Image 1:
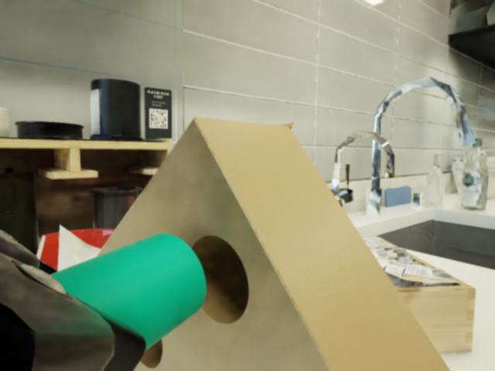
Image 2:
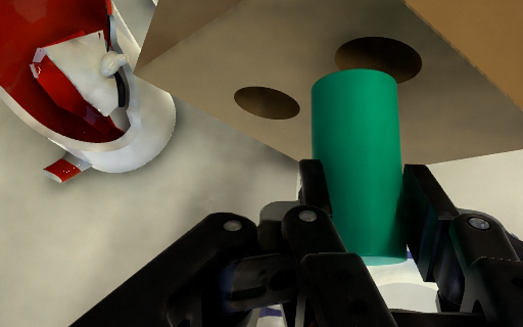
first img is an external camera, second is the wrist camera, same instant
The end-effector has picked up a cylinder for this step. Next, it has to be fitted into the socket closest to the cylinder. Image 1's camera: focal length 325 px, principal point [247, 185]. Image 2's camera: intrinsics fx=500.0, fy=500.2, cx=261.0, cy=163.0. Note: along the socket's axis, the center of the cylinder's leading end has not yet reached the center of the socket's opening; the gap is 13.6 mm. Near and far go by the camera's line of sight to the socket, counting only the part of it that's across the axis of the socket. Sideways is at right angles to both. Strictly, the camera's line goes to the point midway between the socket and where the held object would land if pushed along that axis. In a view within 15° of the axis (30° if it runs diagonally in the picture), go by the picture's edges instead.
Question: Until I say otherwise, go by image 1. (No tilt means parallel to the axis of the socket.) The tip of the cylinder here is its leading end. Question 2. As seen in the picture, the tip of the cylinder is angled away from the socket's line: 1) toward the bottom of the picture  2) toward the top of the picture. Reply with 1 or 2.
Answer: 2

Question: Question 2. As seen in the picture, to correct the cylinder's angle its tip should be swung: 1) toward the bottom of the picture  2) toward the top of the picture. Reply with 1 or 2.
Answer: 1

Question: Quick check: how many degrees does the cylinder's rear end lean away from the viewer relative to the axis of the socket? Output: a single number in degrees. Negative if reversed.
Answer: -7

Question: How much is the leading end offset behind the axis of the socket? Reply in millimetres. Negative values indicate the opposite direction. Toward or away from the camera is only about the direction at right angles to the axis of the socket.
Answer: 4
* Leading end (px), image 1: [172, 274]
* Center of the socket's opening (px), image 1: [215, 279]
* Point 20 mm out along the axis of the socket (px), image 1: [167, 297]
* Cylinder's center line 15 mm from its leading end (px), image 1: [136, 295]
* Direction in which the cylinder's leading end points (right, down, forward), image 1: [0.52, -0.18, 0.84]
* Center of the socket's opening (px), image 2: [377, 62]
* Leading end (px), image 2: [353, 87]
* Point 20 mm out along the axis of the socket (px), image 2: [369, 110]
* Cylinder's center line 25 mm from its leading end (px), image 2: [356, 154]
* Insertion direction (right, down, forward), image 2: [0.21, -0.92, 0.34]
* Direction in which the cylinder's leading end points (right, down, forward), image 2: [0.01, -0.96, 0.29]
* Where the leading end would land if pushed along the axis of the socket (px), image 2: [358, 55]
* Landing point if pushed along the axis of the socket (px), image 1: [203, 264]

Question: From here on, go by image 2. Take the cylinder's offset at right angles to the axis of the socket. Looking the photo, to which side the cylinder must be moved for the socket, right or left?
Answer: Right

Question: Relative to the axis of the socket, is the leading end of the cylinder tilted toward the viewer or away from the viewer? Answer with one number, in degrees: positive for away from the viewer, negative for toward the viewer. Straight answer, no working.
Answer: -5

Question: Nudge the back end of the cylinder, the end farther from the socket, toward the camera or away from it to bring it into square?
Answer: Toward the camera
